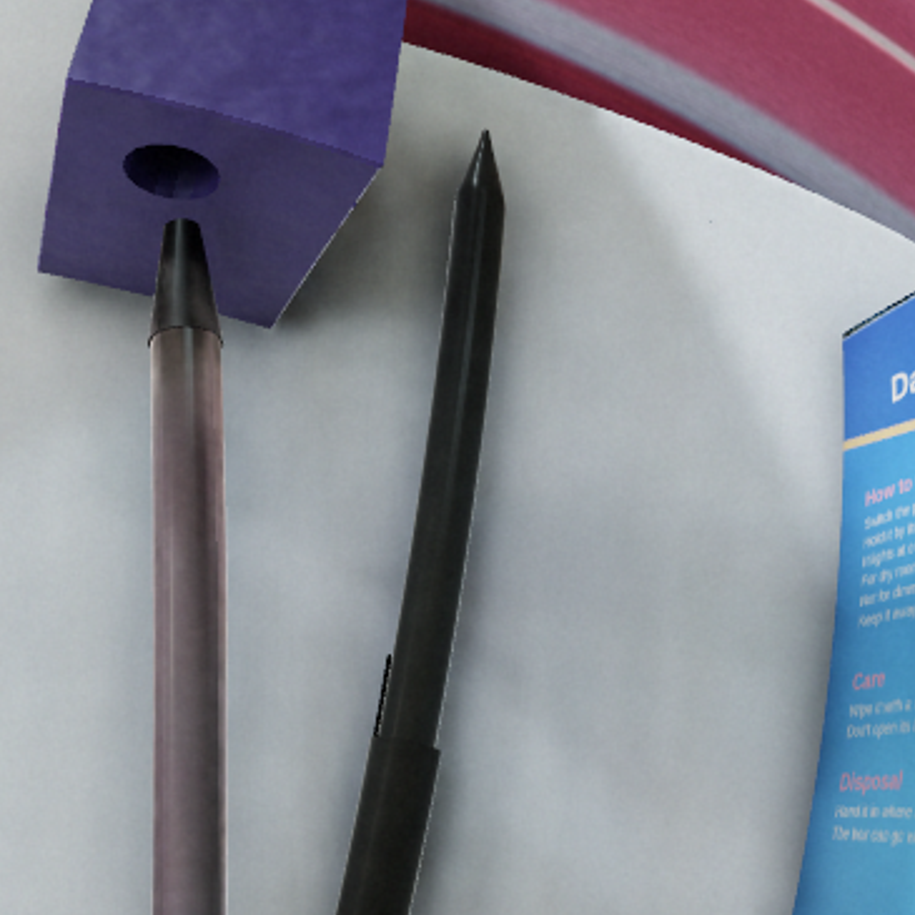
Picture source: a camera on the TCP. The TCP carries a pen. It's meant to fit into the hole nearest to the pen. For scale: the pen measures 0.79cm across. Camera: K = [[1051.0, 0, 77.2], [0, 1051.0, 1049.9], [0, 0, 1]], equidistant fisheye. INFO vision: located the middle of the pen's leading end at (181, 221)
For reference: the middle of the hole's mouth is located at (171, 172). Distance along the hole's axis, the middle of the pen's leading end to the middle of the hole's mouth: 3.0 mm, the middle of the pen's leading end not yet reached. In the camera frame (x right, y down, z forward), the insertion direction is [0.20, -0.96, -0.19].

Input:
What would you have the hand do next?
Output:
Tilt the pen's rear end 11.3° to the left and 2.5° away from the viewer, pivoting on its leading end. Move the pen 2.3 mm to the left and 5.2 mm toward the viewer. Then push it straight in.
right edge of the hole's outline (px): (220, 183)
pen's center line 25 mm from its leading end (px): (187, 407)
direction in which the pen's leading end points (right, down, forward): [0.01, -0.99, -0.16]
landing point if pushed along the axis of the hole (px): (186, 202)
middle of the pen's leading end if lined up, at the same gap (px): (166, 192)
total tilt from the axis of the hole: 11.5°
